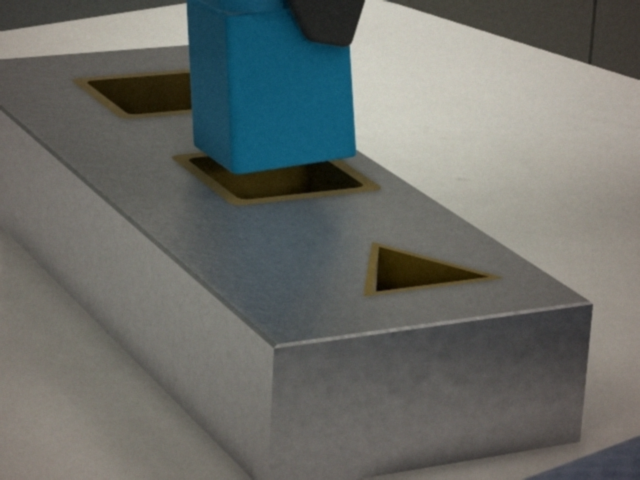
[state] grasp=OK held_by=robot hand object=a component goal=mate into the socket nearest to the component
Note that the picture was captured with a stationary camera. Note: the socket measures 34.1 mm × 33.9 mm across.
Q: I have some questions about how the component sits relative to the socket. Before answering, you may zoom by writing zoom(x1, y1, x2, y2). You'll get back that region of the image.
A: zoom(160, 0, 440, 280)
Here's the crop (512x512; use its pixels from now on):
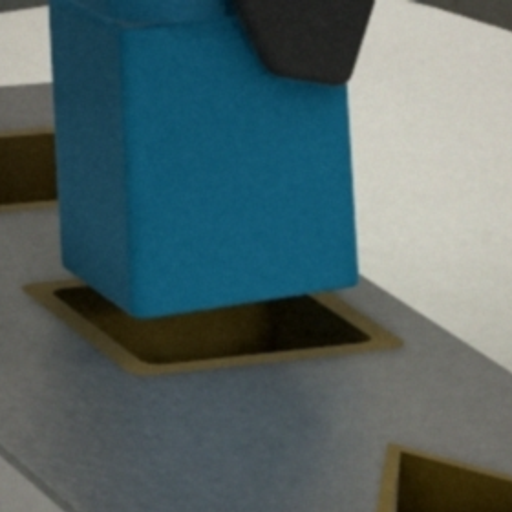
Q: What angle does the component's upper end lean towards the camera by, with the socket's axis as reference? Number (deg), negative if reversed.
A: -2.2
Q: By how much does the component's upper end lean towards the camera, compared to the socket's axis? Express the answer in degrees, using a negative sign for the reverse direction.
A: -2.2
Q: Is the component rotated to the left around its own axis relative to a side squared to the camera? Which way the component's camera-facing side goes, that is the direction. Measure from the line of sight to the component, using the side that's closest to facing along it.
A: No
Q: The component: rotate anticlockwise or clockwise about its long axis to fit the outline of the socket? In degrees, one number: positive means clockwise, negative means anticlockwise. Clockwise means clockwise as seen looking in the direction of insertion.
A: -4.1
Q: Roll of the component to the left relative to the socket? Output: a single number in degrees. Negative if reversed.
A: +4.1
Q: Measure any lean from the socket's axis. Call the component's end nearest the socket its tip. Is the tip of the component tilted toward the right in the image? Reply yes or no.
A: yes
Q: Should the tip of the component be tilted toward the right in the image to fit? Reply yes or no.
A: no
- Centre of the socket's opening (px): [210, 315]
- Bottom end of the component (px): [208, 275]
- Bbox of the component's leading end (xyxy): [57, 232, 364, 321]
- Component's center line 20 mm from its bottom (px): [200, 132]
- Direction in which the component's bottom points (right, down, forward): [0.05, 0.95, 0.30]
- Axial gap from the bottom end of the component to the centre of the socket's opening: 5.7 mm
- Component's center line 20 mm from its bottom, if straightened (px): [214, 133]
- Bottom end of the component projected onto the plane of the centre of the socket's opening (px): [206, 315]
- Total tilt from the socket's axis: 5.9°
